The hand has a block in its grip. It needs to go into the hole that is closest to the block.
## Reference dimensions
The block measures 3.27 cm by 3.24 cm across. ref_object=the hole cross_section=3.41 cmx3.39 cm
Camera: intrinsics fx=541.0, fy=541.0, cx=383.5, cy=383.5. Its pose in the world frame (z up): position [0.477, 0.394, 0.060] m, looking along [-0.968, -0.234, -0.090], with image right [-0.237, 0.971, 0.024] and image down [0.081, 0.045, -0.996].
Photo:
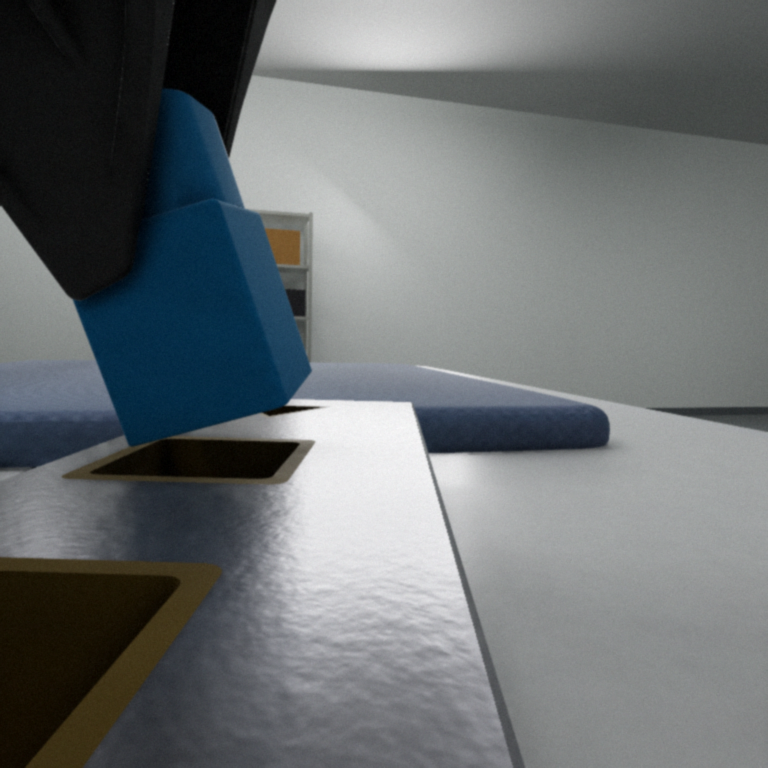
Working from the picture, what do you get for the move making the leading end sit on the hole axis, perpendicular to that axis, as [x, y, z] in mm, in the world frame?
[3.8, -3.1, 0.0]

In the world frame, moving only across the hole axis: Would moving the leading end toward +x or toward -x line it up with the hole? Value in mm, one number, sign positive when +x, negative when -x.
3.8

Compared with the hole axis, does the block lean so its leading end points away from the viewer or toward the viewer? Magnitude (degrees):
2° away

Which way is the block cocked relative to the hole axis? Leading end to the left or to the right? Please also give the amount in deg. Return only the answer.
18° right

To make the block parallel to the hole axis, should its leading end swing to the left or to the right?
left

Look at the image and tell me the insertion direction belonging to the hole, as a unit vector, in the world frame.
[0.00, 0.00, -1.00]

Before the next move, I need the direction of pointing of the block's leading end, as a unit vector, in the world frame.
[-0.20, 0.25, -0.95]

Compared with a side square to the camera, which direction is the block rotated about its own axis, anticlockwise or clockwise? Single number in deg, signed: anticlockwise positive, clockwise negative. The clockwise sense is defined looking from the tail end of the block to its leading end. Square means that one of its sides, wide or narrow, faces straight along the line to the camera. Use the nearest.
-21

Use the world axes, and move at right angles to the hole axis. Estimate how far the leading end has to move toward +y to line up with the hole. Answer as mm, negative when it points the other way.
-3.1

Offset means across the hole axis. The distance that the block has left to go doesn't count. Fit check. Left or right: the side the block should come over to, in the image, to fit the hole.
Left
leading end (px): (230, 405)
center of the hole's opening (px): (208, 455)
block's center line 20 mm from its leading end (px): (199, 315)
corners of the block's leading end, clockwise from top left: (124, 449), (189, 403), (313, 370), (286, 406)
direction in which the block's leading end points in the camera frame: [0.27, 0.94, 0.21]
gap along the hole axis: 10.6 mm
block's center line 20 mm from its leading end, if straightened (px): (230, 312)
